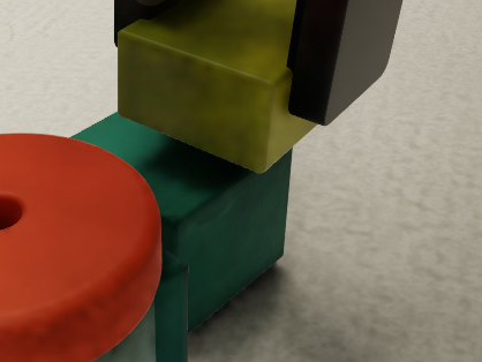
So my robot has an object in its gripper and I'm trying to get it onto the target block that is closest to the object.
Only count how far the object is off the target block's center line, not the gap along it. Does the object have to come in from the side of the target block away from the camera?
No

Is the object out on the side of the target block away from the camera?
No

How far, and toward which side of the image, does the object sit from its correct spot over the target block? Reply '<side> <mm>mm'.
right 11.6mm

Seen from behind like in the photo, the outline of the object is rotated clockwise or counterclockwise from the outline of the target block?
counterclockwise

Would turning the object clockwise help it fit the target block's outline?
Yes.

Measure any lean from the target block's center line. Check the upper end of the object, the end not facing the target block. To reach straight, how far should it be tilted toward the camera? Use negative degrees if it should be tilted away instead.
-2°

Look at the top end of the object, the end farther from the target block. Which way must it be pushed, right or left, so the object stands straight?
Left

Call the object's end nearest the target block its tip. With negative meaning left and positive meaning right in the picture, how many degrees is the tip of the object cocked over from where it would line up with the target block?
-3°
